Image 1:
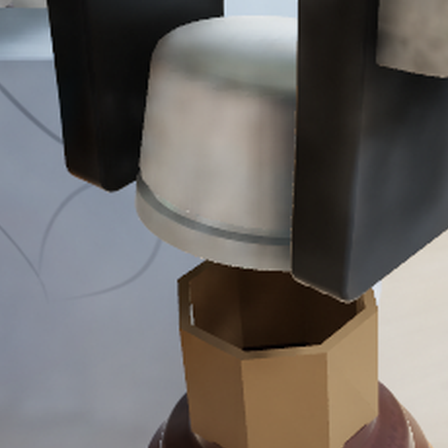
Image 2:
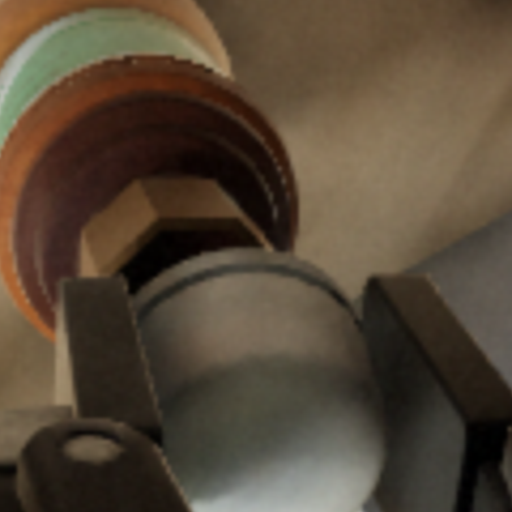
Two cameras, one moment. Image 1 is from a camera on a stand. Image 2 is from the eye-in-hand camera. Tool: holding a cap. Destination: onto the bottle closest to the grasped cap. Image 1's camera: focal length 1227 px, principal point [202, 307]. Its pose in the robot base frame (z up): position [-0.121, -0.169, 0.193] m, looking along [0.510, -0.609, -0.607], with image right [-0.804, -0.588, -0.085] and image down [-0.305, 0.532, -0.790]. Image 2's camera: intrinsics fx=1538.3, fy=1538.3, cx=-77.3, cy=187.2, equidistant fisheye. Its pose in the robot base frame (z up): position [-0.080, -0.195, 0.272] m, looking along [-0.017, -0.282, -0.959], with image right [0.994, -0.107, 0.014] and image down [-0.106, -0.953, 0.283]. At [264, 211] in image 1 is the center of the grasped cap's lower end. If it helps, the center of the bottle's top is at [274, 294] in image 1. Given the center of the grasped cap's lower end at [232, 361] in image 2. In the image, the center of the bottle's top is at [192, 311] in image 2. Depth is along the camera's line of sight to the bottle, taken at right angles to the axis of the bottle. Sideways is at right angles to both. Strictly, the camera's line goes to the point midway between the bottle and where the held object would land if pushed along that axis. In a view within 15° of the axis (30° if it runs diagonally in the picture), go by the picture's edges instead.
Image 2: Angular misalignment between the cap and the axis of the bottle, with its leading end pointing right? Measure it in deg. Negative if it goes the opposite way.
7
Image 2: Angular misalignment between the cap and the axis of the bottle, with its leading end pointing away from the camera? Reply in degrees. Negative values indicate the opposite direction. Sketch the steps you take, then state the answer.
Leading end at [232, 361]
10 mm back along its center line: [247, 414]
If it were straight, that would be at [251, 397]
The difference has a component of 13.7 px farther from the camera
At about 8.2 px/mm, that's 13.7 / 8.2 = 1.7 mm
Its rear end leans asin(1.7 / 10) = 10° that way, so its leading end points closer to the camera
=> -10
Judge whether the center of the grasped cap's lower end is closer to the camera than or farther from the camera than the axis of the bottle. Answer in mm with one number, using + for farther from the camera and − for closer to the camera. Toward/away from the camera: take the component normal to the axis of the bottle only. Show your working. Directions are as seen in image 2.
Image 2: leading end at [232, 361], bottle at [192, 311]
Image 1: leading end at [264, 211], bottle at [274, 294]
Let g be the gap along the axis, d the offset away from image 2's camera, and s the offset to the right in image 2
s ≈ 1.6 mm
In image 2 it looks 7.2 mm out along the axis: 0.4 g + 0.92 d - 0.01 s = 7.2
In image 1 it looks 9.7 mm out along the axis: 0.8 g + 0.59 d + 0.14 s = 9.7
Solving: g = 8.9 mm, d = 4.0 mm
=> 4.0
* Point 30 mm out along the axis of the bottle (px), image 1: [260, 62]
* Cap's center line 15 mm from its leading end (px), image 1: [277, 88]
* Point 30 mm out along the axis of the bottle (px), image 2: [244, 418]
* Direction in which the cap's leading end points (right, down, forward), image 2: [0.01, -0.47, 0.88]
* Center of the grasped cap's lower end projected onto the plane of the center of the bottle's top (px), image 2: [217, 332]
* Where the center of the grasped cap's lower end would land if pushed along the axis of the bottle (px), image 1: [268, 273]
